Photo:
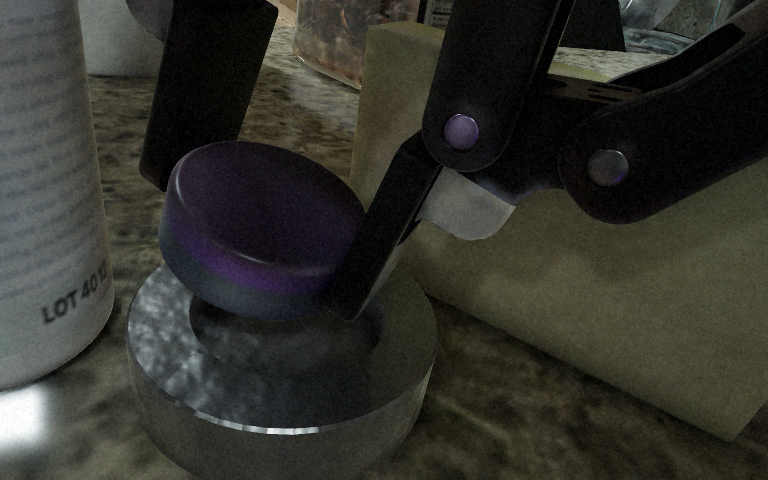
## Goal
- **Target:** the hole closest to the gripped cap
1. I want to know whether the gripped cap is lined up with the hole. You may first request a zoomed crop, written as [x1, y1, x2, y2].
[70, 40, 510, 480]
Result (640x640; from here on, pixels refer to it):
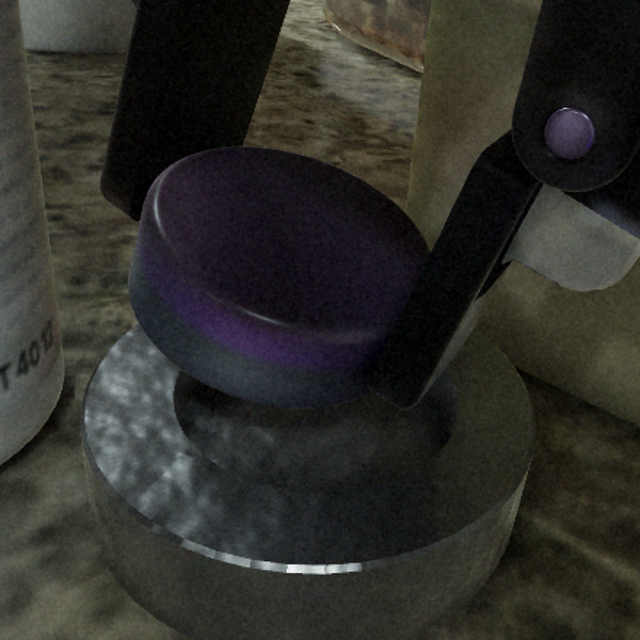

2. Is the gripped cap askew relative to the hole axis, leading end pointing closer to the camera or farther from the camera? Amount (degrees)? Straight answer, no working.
8 deg farther

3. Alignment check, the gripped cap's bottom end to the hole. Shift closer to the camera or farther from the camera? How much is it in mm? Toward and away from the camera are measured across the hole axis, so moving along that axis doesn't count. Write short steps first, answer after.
Leading end at (276, 302), hole at (321, 388)
Gap along the axis ≈ 12.0 mm
Pushed straight in, it lands at (273, 369)
Its miss has a component of 17.3 px farther from the camera
Scale that way ≈ 4.21 px/mm
Offset = 17.3 / 4.21 = 4.1 mm
So: 4.1 mm closer
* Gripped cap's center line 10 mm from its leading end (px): (295, 249)
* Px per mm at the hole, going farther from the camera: 4.3
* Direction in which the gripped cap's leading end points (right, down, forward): [-0.39, 0.73, 0.57]
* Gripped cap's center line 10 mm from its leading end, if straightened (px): (279, 240)
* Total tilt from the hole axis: 15 deg
